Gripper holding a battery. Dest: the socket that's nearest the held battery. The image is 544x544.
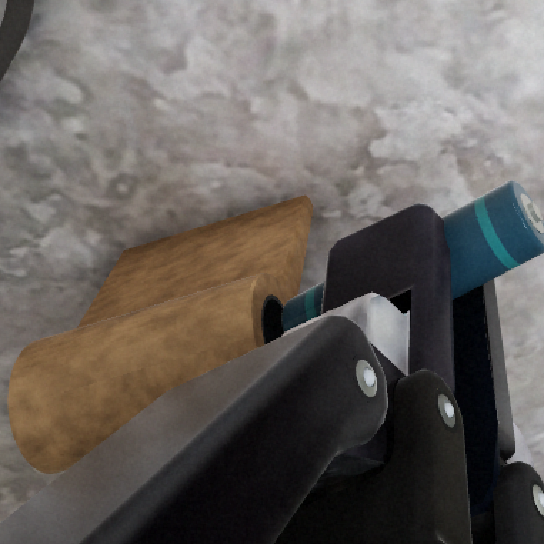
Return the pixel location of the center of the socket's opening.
(279, 337)

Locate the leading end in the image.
(301, 335)

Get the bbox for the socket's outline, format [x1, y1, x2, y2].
[263, 298, 294, 377]

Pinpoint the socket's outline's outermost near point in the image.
(265, 341)

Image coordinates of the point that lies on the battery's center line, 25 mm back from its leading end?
(414, 275)

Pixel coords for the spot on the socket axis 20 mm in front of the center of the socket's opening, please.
(379, 308)

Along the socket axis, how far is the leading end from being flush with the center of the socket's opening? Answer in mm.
5 mm

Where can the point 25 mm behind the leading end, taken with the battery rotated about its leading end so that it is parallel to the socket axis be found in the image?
(429, 298)

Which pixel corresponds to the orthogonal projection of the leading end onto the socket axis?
(304, 330)

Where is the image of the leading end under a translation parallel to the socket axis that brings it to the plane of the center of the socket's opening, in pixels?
(275, 343)

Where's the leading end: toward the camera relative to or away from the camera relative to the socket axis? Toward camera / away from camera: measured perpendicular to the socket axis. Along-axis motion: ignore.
Toward

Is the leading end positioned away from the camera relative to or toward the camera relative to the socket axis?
Toward

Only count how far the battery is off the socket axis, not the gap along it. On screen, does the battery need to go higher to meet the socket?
Yes

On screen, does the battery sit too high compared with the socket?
No

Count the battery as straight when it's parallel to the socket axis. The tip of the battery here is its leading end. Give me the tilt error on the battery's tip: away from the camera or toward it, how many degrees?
Away from the camera, 10°
